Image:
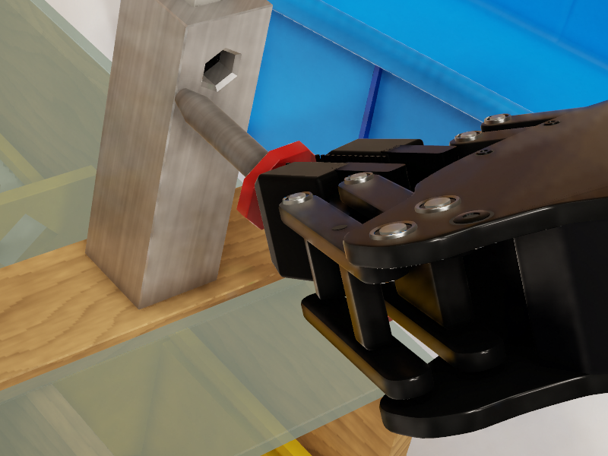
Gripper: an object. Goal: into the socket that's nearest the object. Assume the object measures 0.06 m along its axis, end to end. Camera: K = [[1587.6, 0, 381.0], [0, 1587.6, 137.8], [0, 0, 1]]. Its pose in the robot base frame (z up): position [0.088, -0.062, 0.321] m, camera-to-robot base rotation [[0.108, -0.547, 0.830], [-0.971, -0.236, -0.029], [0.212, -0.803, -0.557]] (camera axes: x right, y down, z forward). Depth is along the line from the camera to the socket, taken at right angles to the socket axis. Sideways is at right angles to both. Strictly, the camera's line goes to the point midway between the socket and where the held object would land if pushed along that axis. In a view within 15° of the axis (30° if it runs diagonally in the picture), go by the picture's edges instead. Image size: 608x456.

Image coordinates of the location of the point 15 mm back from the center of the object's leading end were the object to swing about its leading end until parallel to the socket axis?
x=230, y=139
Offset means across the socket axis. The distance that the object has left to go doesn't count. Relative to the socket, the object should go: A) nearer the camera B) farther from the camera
B
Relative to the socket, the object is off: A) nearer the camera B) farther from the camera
A
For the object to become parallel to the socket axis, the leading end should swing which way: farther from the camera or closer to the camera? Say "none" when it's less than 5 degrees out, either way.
none
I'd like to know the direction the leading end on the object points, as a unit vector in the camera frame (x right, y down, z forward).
[-0.66, -0.56, 0.49]
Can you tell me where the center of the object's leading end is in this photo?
x=181, y=95
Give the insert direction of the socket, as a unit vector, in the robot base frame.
[0.67, 0.74, 0.00]
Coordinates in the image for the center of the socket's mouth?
x=221, y=69
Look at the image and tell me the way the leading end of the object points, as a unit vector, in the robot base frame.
[0.65, 0.76, 0.04]
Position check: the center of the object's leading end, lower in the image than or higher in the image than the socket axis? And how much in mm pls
8.3 mm lower
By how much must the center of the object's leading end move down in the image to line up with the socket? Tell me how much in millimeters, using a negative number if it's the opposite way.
-8.3
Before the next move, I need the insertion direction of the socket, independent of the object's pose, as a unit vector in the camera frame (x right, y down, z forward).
[-0.65, -0.54, 0.53]
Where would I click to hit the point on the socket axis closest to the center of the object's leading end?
x=225, y=73
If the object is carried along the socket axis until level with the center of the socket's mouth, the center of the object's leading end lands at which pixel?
x=176, y=91
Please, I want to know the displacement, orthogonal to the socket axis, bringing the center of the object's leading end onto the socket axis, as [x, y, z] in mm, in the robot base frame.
[7.3, -6.6, 2.1]
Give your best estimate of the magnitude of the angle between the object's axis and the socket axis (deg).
2.7
